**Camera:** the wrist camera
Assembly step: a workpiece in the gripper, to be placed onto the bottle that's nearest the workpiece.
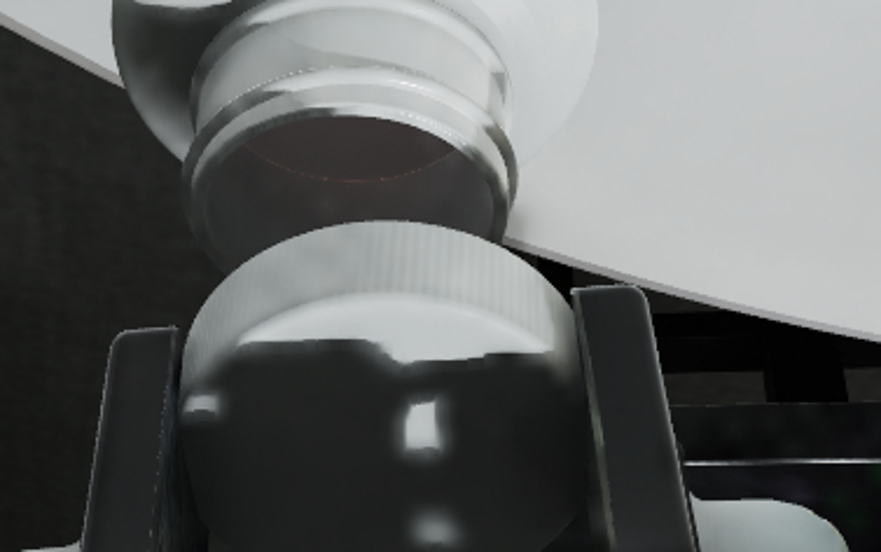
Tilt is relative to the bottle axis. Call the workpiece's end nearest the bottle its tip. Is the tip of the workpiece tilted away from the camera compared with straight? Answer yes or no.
yes

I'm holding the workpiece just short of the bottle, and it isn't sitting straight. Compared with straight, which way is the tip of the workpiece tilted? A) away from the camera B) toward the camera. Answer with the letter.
A

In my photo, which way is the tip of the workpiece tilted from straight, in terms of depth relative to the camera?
Away from the camera

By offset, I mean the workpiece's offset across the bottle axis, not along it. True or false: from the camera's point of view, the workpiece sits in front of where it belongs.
True

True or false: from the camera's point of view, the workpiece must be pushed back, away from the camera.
True

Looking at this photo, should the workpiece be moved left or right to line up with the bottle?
It should be moved left.

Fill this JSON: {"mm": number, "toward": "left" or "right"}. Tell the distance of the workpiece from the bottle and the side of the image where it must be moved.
{"mm": 4.0, "toward": "left"}

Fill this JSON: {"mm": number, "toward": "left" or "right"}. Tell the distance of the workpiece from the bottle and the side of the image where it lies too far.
{"mm": 4.0, "toward": "right"}
